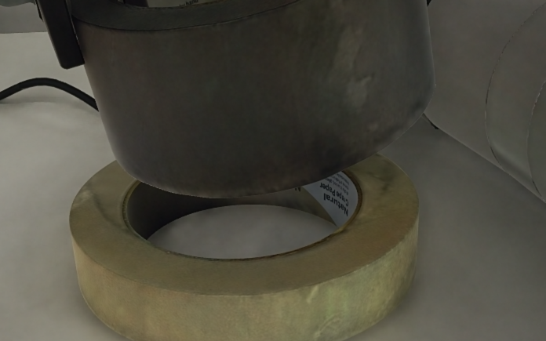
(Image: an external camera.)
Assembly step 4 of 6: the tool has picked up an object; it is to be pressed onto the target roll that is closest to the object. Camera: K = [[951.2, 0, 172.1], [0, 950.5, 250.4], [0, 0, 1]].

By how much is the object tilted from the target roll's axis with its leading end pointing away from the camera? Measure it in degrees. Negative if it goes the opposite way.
4
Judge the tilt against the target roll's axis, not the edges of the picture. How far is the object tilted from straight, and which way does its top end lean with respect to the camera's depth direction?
4 degrees, top end toward the camera
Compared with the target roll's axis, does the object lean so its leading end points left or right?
right
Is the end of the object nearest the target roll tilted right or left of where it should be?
right
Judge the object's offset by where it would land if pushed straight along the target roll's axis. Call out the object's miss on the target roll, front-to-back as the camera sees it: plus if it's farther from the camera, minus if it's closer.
-4 mm
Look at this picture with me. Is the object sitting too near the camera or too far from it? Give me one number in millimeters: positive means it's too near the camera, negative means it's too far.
+4 mm
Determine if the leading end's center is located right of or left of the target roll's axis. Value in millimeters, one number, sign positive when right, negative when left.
11
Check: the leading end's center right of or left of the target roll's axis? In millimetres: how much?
11 mm right
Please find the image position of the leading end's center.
(268, 106)
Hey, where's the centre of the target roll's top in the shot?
(240, 197)
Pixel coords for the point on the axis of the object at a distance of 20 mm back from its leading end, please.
(255, 48)
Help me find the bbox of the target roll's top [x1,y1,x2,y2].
[68, 126, 419, 294]
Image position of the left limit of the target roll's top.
(67, 205)
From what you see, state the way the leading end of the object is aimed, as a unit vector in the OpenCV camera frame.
[0.25, 0.79, 0.55]
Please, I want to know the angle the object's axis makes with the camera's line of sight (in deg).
63
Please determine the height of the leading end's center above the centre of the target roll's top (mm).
34
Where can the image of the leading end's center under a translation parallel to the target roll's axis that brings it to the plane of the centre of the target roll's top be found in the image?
(271, 201)
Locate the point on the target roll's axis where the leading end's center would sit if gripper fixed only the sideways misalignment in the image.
(235, 104)
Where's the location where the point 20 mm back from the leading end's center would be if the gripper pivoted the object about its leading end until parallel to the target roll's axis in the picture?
(267, 45)
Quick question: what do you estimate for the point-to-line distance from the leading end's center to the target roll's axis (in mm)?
11
